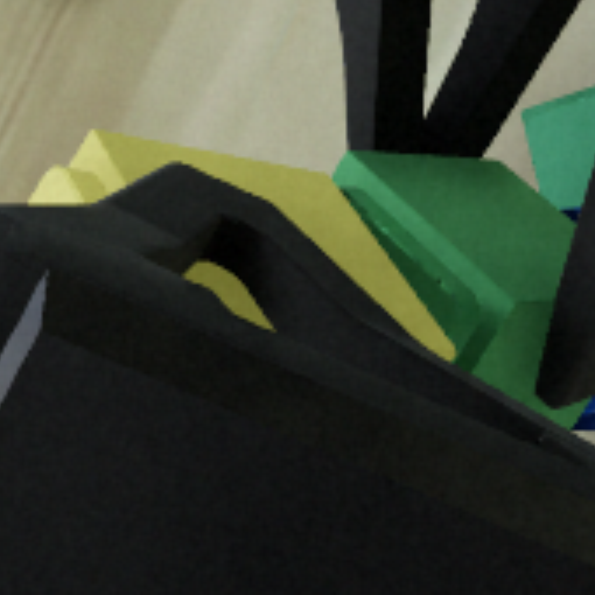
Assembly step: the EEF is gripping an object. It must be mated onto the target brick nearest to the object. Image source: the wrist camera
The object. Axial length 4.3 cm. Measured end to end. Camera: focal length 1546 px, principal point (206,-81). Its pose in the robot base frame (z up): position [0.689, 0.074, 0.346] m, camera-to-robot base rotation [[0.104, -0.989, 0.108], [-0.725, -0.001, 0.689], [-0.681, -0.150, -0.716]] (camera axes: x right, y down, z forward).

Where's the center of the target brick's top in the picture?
(344,322)
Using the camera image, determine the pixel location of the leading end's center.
(325,351)
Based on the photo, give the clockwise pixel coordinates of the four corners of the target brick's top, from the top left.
(327,173), (468,307), (361,479), (234,335)
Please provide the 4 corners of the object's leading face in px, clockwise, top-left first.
(330,172), (462,352), (319,544), (209,350)
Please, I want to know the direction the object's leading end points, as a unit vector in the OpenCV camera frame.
[0.76, 0.24, 0.60]
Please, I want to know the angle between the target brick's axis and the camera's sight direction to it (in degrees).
38°
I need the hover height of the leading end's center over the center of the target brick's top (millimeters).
3.5 mm
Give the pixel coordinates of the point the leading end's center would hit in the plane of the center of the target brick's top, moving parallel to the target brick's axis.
(342,350)
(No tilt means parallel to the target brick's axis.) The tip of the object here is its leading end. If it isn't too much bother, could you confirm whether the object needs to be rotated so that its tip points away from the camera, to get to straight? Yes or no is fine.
Yes
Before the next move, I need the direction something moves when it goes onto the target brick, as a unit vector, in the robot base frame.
[0.00, 0.00, -1.00]
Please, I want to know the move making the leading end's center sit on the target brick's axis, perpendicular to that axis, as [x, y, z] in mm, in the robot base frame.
[3.4, 0.1, 0.0]
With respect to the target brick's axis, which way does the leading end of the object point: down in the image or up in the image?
Down
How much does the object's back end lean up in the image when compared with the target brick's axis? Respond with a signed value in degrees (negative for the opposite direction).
+7
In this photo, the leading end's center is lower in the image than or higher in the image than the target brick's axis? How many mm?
Lower, 3.4 mm
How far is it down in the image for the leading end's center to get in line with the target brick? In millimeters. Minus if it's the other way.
-3.4
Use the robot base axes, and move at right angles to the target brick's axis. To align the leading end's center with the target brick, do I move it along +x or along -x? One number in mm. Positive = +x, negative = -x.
+3.4
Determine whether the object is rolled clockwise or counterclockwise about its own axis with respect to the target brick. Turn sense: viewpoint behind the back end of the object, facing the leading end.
Clockwise
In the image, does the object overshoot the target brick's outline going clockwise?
Yes.
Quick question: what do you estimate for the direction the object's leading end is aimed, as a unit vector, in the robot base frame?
[-0.09, -0.14, -0.99]
